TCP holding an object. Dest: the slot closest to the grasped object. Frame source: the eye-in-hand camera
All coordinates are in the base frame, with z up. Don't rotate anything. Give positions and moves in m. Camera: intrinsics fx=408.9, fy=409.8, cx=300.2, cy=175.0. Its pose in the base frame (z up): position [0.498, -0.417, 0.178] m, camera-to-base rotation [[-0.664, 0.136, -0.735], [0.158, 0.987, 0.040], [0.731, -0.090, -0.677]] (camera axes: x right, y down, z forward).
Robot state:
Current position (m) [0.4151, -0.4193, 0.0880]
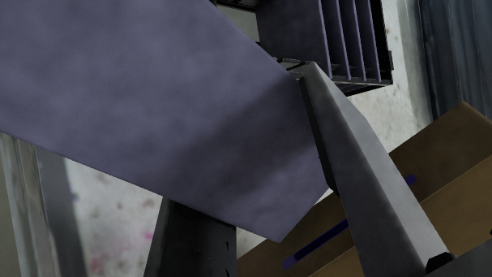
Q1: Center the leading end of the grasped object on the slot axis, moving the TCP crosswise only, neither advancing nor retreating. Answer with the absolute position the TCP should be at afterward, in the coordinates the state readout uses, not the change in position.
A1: [0.4157, -0.4187, 0.0882]
